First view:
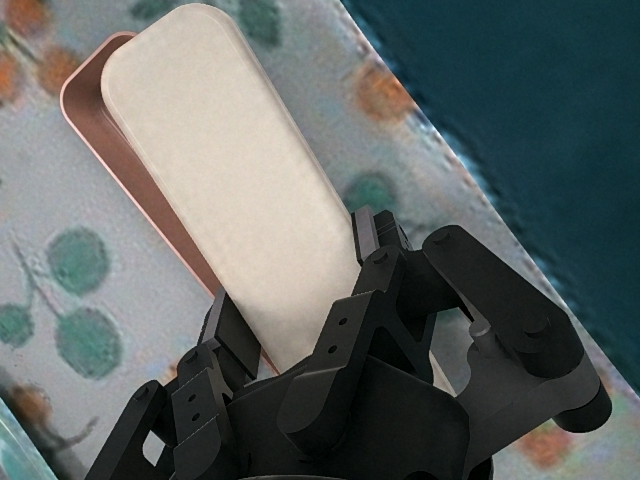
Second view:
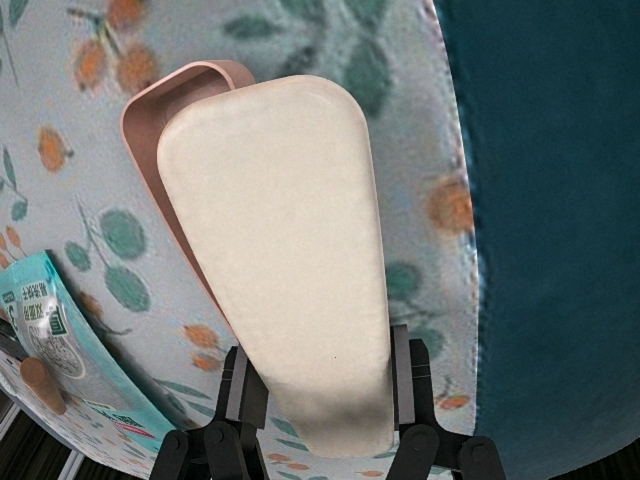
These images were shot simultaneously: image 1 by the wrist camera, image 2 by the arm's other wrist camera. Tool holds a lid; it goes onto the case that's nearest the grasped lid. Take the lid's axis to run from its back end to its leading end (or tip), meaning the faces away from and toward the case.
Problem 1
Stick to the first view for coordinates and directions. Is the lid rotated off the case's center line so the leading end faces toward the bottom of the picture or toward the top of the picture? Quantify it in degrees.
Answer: 1° up

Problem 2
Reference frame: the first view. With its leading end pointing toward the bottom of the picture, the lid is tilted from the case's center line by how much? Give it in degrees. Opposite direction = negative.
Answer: -1
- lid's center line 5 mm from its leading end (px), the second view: (323, 373)
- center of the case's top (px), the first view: (251, 262)
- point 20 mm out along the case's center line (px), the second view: (263, 362)
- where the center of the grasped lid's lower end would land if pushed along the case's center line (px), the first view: (309, 273)
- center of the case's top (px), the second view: (275, 322)

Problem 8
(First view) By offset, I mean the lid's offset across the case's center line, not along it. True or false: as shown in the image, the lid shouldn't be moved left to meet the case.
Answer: False

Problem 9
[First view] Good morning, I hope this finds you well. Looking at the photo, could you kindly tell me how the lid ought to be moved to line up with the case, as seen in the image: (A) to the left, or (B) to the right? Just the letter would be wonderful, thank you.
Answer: A
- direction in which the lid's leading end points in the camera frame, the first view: [0.09, -0.24, 0.97]
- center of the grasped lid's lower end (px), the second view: (324, 362)
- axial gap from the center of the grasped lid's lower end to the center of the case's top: 8.9 mm

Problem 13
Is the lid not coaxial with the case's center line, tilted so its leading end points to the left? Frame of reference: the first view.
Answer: yes

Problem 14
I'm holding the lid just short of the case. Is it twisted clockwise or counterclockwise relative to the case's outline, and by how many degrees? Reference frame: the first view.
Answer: Clockwise, 8 degrees.

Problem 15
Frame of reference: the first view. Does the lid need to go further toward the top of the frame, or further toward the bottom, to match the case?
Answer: Further toward the top

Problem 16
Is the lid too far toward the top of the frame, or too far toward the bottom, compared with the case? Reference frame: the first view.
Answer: Too far toward the bottom
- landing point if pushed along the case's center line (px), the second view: (326, 345)
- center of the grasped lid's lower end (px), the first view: (305, 280)
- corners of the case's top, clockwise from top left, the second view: (109, 111), (219, 45), (380, 427), (306, 431)
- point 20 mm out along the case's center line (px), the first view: (235, 277)
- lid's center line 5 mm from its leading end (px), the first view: (304, 284)
